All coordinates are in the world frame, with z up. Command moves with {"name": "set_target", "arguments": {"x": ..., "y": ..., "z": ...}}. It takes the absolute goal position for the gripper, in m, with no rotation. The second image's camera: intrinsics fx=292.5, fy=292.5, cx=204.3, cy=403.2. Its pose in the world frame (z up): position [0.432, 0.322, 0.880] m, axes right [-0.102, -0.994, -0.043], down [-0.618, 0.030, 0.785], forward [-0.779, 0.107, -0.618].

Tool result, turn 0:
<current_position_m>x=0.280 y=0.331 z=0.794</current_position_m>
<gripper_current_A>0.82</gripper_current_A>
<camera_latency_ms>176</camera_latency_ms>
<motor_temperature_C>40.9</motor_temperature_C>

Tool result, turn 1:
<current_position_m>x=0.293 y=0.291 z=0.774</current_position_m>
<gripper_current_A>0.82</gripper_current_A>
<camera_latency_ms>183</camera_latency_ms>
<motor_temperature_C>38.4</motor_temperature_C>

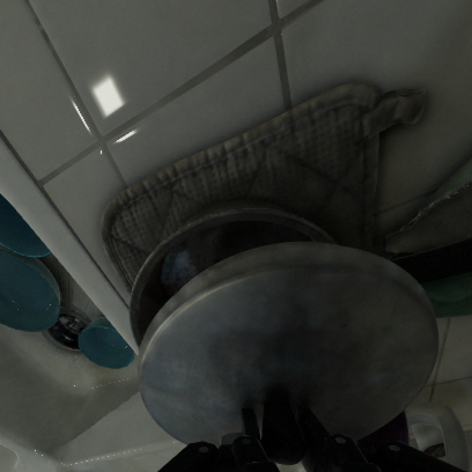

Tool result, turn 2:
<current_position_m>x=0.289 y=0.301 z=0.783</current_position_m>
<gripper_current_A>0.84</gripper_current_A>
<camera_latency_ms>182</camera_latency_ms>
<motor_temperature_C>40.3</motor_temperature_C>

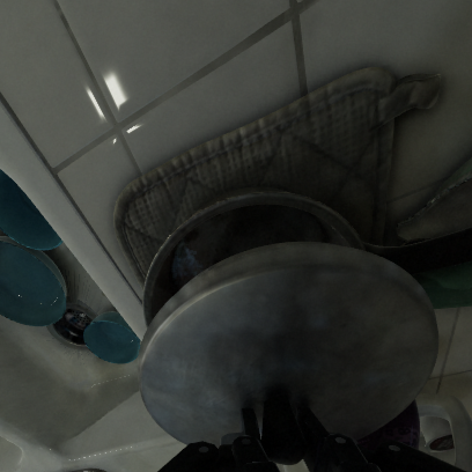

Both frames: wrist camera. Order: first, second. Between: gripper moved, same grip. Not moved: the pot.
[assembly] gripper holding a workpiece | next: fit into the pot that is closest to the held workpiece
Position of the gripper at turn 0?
x=0.280 y=0.331 z=0.794
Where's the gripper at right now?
x=0.289 y=0.301 z=0.783
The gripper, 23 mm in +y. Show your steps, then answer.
Now at x=0.289 y=0.301 z=0.783
Move by x=0.000 y=0.023 z=0.000
x: 0.289 + 0.000 = 0.289
y: 0.301 + 0.023 = 0.324
z: 0.783 + 0.000 = 0.783
Final answer: {"name": "set_target", "arguments": {"x": 0.289, "y": 0.324, "z": 0.783}}
